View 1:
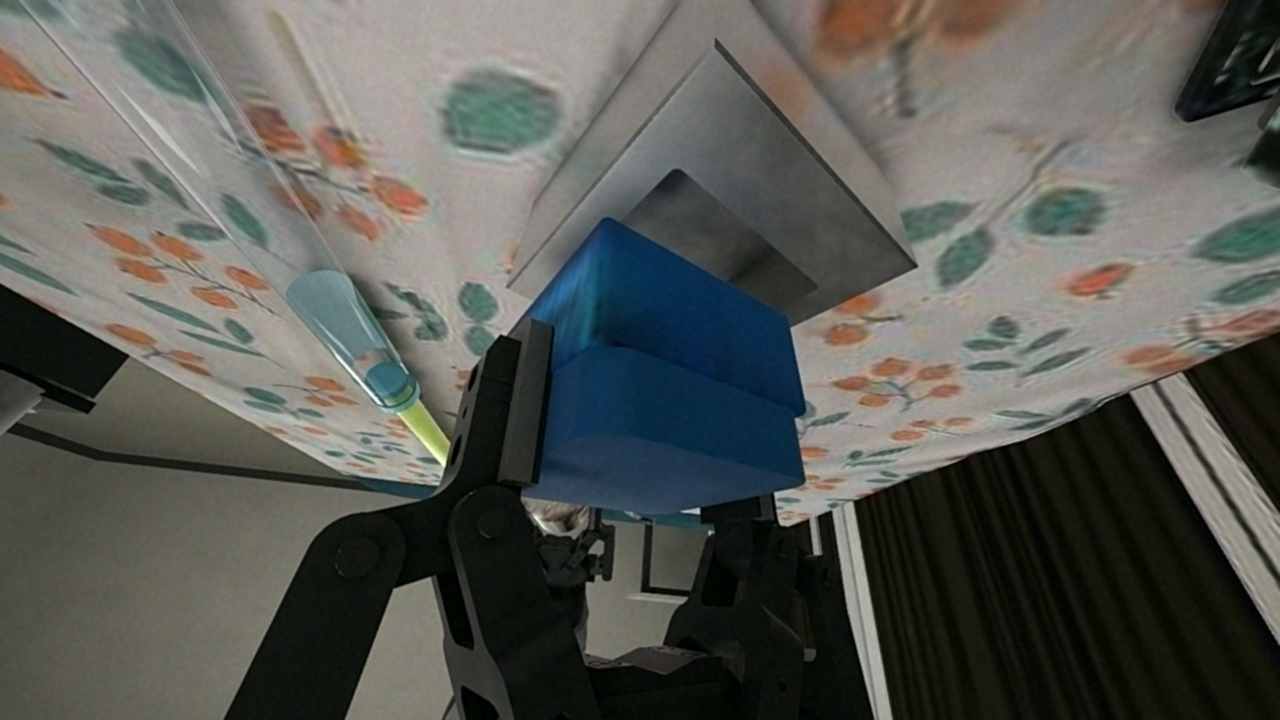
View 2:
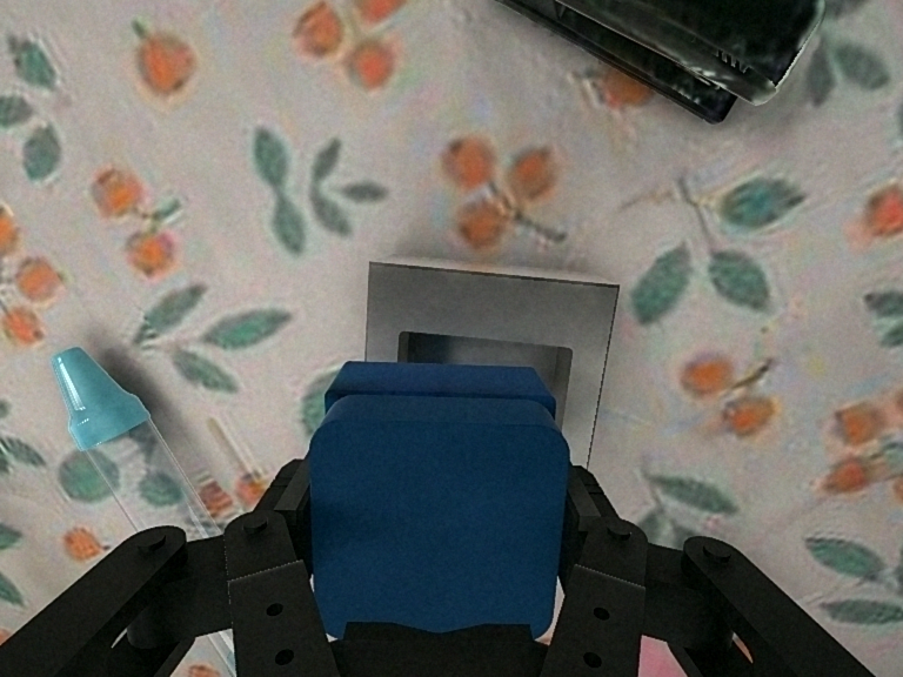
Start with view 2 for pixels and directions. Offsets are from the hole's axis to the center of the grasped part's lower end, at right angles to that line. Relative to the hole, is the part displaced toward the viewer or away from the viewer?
Away from the viewer

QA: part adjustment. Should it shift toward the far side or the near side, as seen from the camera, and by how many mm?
Near side, 4 mm

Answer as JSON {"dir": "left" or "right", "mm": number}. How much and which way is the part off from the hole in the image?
{"dir": "left", "mm": 14}

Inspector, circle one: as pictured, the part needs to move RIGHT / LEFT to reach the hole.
Right

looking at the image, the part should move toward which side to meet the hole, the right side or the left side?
the right side

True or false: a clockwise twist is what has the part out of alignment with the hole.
False

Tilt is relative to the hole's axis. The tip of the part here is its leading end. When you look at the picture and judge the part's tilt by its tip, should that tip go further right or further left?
The tip should go further right.
